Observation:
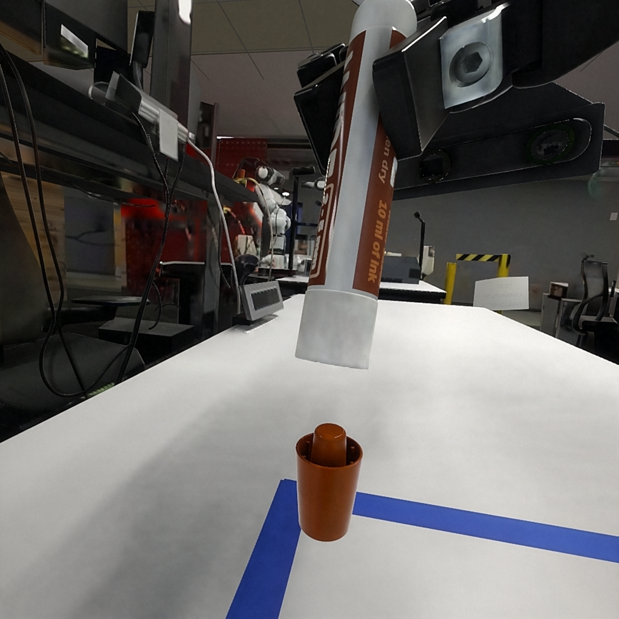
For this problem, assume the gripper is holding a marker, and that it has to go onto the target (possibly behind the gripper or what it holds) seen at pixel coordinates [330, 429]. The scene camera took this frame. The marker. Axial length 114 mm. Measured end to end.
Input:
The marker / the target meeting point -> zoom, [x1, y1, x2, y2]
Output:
[150, 220, 460, 530]
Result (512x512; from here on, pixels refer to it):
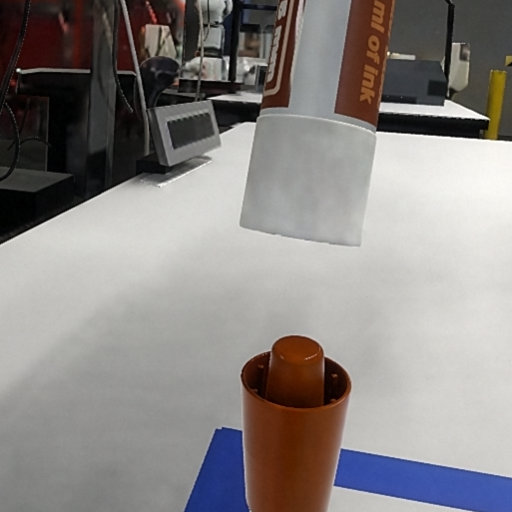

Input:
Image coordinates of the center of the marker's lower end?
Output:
(299, 236)

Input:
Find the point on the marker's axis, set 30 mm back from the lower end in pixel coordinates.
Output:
(330, 38)

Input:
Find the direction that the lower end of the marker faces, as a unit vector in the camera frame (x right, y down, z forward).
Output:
[-0.16, 0.98, -0.11]

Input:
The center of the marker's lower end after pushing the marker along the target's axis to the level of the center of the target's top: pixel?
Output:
(289, 376)

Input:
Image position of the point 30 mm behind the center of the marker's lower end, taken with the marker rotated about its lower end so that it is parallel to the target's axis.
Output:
(313, 26)

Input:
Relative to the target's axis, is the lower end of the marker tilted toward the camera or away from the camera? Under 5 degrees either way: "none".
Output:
Toward

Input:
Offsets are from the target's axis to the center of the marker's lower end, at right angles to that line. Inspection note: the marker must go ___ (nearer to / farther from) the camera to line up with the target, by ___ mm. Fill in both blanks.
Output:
Farther from, 9.5 mm

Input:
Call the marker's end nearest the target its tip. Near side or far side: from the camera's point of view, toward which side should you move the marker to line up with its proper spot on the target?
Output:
Far side

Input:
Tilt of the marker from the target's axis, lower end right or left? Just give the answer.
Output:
Left

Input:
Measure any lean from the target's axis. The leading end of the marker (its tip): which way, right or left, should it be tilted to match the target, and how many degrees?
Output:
Right, 5.0°
